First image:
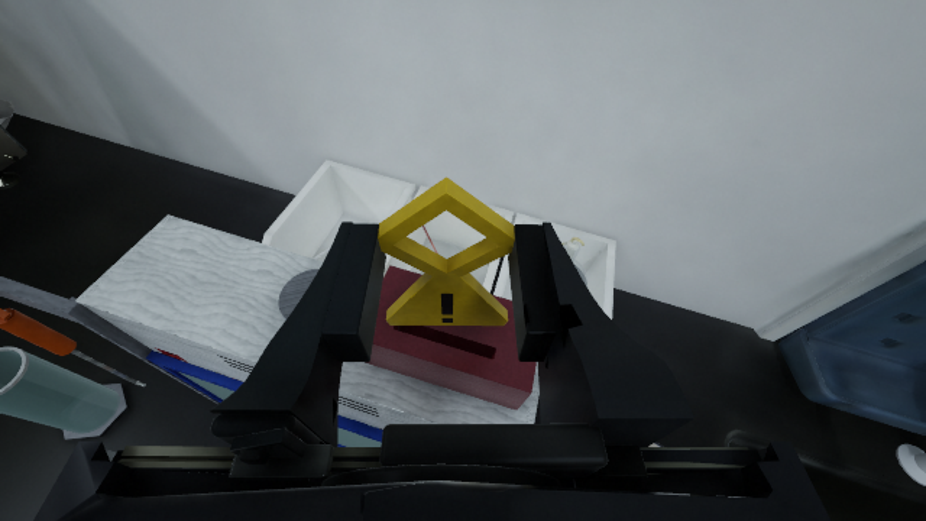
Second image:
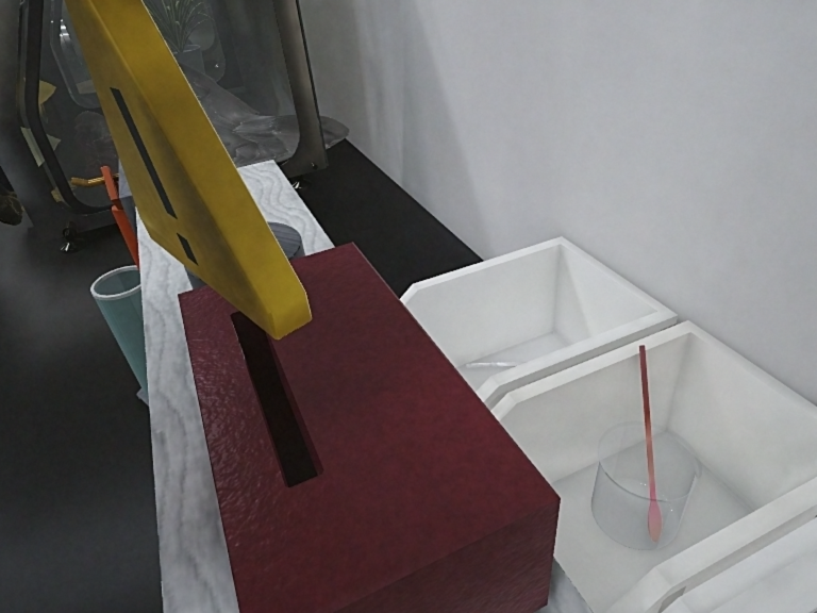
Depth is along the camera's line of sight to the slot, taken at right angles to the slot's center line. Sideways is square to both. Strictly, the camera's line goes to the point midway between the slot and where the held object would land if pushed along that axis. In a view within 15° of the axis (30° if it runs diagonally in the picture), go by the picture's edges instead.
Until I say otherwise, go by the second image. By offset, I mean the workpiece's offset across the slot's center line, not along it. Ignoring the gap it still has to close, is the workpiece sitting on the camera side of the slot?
Yes
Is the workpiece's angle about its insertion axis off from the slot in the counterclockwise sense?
Yes.
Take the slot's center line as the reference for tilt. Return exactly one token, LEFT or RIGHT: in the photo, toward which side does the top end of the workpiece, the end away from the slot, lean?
LEFT
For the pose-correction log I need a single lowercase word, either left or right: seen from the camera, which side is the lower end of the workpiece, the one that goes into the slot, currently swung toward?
right
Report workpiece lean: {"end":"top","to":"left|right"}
{"end":"top","to":"left"}
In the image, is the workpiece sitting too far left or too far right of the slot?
Left
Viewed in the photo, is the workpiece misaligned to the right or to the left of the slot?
Left
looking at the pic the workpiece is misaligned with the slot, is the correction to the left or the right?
to the right
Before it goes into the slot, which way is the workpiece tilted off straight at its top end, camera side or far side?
Far side
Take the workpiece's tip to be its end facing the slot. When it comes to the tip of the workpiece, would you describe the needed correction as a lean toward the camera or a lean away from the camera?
Away
